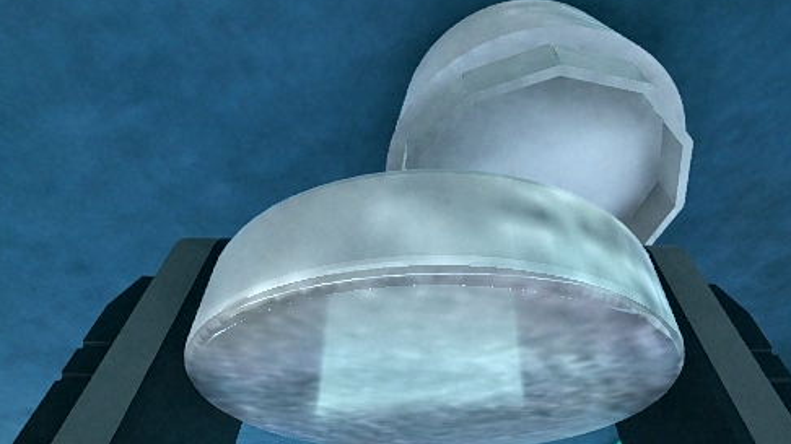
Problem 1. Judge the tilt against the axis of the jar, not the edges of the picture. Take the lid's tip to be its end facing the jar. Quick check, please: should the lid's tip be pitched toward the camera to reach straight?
No
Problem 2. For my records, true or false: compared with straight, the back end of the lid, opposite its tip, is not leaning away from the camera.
False
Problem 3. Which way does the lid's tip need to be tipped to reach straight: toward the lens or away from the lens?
Away from the lens, by 7°.
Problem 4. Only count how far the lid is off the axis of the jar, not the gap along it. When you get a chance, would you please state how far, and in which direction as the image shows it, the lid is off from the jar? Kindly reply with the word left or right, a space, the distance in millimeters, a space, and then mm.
left 18.4 mm
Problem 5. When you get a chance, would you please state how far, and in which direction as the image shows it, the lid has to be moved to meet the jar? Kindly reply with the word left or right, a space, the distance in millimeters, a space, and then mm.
right 18.4 mm
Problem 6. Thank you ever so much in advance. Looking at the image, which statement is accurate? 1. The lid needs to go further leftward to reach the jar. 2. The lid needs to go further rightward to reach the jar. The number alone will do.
2
